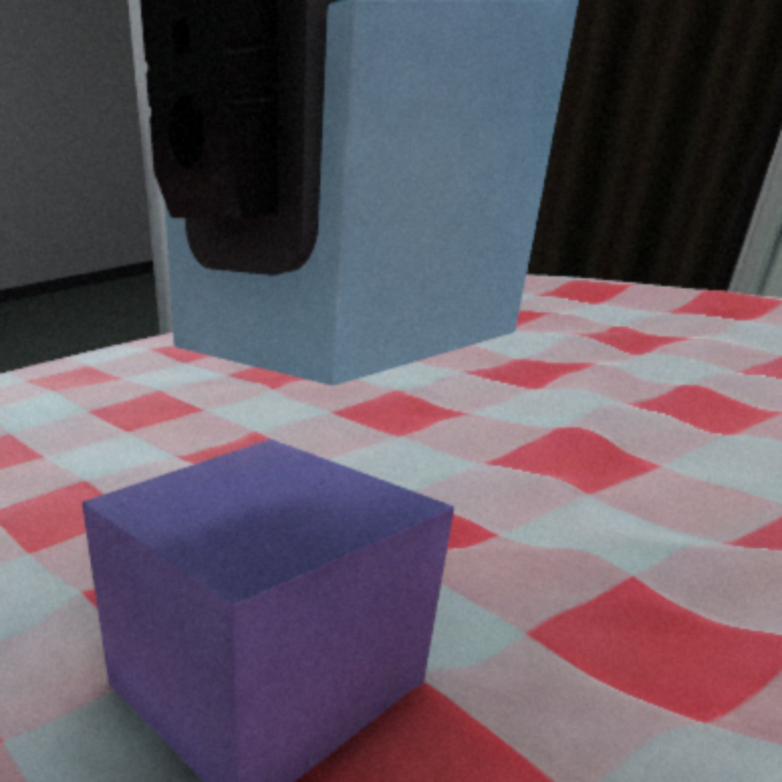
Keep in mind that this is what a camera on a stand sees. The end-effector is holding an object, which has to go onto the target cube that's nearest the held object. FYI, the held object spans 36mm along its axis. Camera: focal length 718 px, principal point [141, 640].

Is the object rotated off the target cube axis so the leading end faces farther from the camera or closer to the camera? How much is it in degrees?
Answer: closer, 1°
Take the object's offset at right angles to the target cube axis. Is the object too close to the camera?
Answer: Yes.
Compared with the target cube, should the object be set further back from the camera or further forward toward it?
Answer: Further back
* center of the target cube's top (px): [256, 502]
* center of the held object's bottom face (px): [335, 340]
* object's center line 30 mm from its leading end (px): [349, 88]
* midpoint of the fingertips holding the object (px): [358, 184]
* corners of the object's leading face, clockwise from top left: [172, 347], [336, 308], [517, 333], [333, 387]
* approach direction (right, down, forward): [0.09, 0.82, 0.57]
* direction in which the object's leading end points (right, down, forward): [0.09, 0.83, 0.56]
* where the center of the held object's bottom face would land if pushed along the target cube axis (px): [323, 533]
